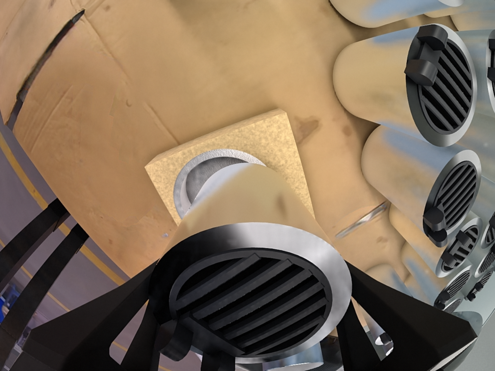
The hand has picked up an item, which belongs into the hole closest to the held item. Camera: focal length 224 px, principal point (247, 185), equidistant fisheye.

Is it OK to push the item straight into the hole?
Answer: Not yet. Swing the item's tail end 10 degrees away from the camera, pivoting on its leading end. Shift the item 18.2 mm left and 2.3 mm away from the camera. Then guide it straight in.
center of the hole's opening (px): (225, 201)
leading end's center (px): (246, 213)
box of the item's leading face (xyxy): [195, 162, 295, 255]
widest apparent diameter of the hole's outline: 92 px
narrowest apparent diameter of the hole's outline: 80 px
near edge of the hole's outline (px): (226, 156)
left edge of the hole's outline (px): (180, 198)
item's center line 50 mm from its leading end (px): (247, 243)
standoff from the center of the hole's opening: 22.9 mm
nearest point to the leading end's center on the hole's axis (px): (224, 214)
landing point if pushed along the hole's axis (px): (245, 199)
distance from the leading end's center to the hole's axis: 18.3 mm
